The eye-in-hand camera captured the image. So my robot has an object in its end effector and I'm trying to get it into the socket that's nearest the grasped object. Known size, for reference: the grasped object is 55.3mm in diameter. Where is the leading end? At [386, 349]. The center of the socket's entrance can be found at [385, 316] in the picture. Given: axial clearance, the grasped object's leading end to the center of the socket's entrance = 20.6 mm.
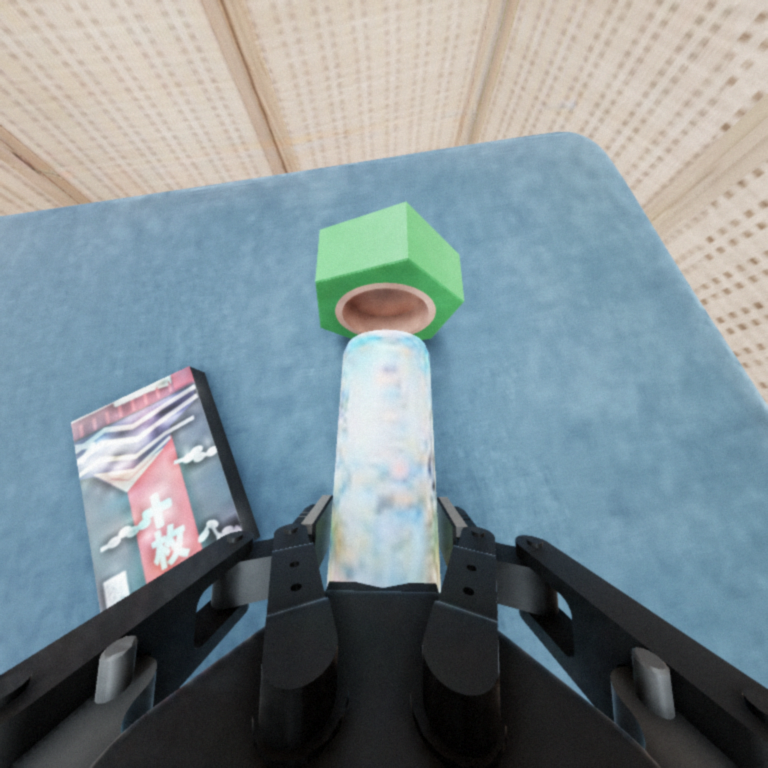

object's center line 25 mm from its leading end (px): [385, 385]
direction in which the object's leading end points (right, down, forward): [0.01, -0.96, 0.30]
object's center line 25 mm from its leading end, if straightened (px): [386, 385]
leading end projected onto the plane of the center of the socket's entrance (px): [386, 321]
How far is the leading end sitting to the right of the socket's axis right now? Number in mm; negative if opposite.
+0.5
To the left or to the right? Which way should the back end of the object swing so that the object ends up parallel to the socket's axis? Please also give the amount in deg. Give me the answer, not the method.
1° right
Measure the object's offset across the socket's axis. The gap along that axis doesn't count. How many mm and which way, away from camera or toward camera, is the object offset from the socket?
6.0 mm away from the camera.
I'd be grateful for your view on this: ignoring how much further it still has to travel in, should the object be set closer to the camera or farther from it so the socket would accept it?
closer
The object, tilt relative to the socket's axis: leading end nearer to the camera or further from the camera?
further
